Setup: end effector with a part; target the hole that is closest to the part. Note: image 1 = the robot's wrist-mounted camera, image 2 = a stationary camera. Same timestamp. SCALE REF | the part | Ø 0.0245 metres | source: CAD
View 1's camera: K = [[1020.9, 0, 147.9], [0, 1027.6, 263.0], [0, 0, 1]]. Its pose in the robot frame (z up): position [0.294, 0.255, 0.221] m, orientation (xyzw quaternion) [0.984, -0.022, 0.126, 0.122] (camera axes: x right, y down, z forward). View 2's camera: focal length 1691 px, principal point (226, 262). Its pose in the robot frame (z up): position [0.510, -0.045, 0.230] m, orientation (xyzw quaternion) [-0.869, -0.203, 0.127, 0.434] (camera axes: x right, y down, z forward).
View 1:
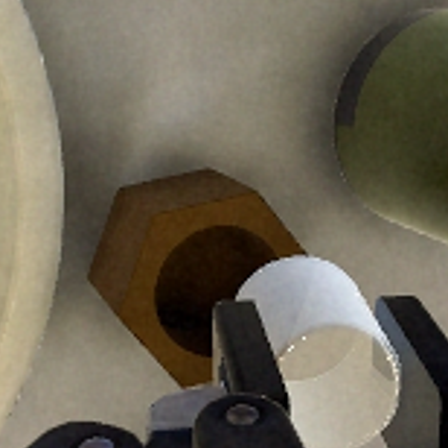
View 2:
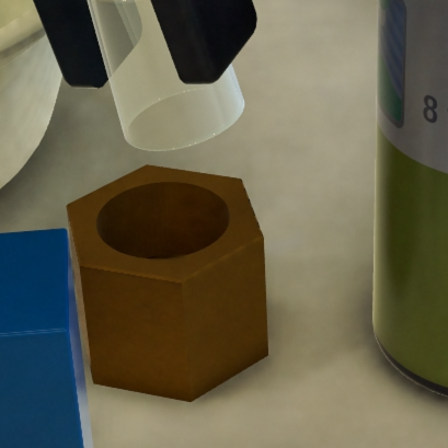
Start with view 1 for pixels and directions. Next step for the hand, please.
Swing the part's back end 13 deg right and 2 deg toward the top of the picture, pivoting on its leading end. Shift the part 6.2 mm left. Then slide it straight in.
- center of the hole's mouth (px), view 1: (220, 292)
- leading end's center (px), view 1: (297, 321)
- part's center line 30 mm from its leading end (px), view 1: (331, 386)
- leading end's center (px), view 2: (184, 118)
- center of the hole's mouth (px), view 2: (163, 219)
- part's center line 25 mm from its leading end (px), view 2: (149, 4)
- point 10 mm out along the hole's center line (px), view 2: (159, 178)
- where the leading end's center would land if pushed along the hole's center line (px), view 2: (191, 224)
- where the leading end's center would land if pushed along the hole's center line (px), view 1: (249, 285)
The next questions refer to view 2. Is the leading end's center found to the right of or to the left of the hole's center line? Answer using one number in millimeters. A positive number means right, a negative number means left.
5.8
